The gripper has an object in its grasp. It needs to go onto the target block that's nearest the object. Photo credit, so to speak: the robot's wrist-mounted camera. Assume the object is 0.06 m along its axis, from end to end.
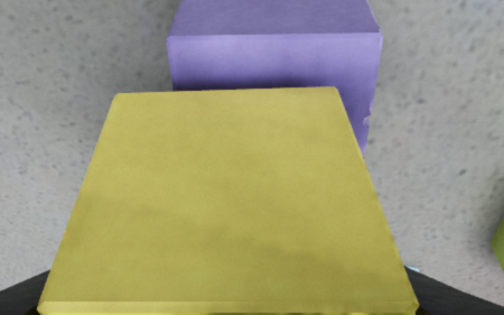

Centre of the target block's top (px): (270, 113)
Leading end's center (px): (227, 168)
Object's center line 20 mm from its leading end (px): (228, 223)
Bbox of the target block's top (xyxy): [164, 33, 385, 179]
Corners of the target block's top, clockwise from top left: (164, 36), (385, 33), (362, 179), (183, 174)
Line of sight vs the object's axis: 43 deg
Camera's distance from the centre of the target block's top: 13.1 cm
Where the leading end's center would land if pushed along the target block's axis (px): (230, 147)
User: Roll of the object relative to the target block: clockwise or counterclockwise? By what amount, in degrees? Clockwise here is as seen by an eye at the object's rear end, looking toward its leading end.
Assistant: 1 deg clockwise
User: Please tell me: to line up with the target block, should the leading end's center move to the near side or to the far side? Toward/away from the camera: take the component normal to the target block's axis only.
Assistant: Near side
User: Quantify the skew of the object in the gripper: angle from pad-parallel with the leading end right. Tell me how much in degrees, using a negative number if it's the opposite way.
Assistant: 0
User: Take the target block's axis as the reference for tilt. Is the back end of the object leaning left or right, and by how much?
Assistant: Right, 4°
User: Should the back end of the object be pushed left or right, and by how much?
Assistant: Left, 4°
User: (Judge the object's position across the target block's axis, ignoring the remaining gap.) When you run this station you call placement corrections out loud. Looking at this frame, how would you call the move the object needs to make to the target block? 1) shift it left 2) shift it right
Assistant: 2
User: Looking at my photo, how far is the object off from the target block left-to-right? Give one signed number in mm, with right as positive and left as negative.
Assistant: -11.3 mm
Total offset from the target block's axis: 17.8 mm
